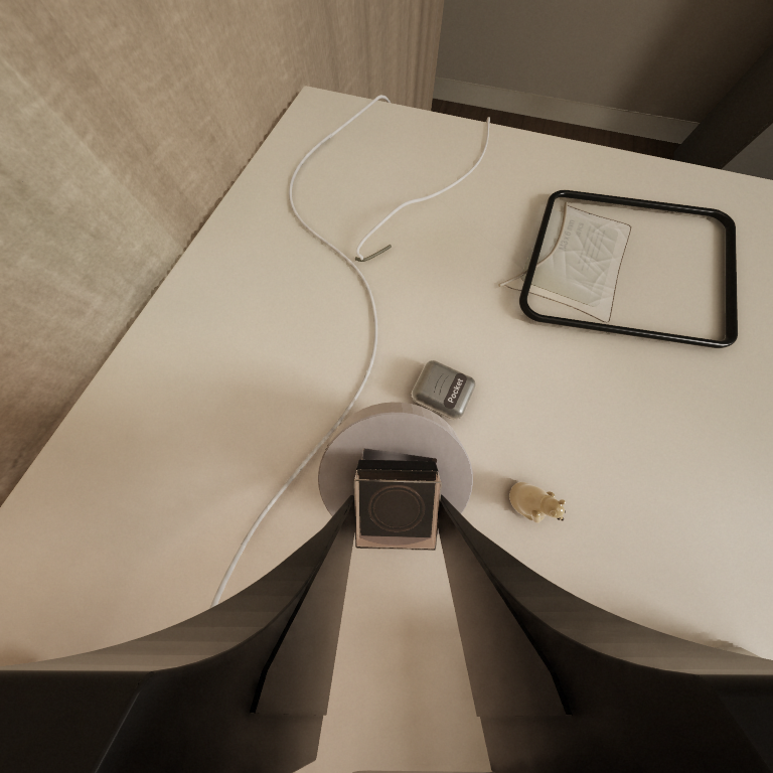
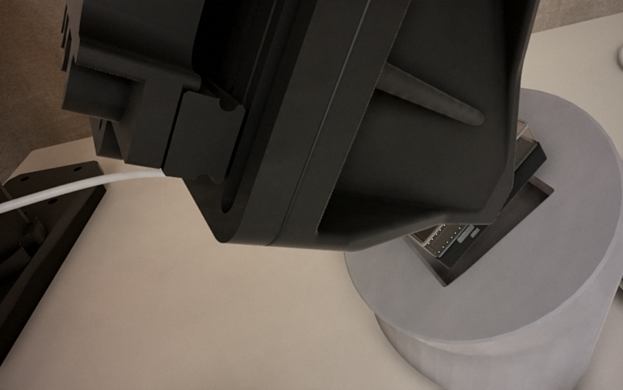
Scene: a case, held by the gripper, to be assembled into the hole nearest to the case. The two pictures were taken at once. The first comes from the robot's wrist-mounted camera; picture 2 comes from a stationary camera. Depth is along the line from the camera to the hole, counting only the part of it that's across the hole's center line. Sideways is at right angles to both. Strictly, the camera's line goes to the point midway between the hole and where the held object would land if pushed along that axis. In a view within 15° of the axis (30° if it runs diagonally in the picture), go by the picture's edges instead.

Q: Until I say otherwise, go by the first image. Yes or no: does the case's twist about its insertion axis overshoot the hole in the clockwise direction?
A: No
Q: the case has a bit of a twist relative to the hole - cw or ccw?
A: ccw
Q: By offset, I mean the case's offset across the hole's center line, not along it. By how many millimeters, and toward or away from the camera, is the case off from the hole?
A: 2.2 mm toward the camera.
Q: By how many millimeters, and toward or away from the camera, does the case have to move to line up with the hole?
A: 2.2 mm away from the camera.
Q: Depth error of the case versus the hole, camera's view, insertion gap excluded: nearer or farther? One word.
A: nearer
